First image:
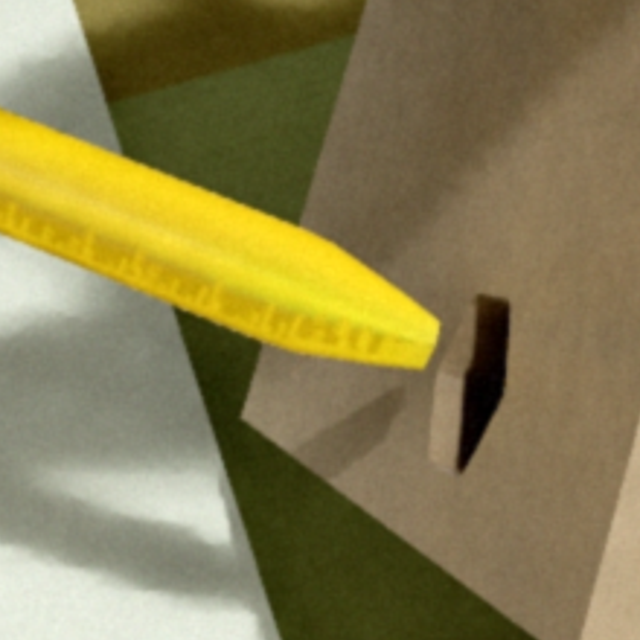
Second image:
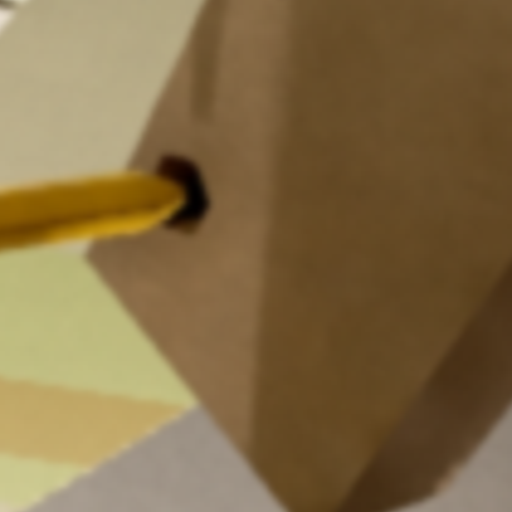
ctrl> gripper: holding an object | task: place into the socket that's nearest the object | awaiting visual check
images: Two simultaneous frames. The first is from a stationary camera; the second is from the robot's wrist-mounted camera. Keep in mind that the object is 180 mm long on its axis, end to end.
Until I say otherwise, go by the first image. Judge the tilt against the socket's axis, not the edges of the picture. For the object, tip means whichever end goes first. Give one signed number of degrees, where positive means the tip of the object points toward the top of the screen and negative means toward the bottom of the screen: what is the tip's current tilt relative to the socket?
-4
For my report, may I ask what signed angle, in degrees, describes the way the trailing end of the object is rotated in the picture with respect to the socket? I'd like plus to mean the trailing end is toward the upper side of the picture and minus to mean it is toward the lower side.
+4°
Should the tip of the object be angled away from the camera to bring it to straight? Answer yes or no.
yes
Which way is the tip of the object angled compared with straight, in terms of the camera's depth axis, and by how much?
Toward the camera, 8°
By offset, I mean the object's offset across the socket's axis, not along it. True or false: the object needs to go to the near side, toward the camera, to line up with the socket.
True
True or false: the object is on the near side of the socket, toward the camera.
False
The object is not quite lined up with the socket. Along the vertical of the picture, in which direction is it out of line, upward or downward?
Upward
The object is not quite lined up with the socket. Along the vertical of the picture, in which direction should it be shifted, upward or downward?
Downward
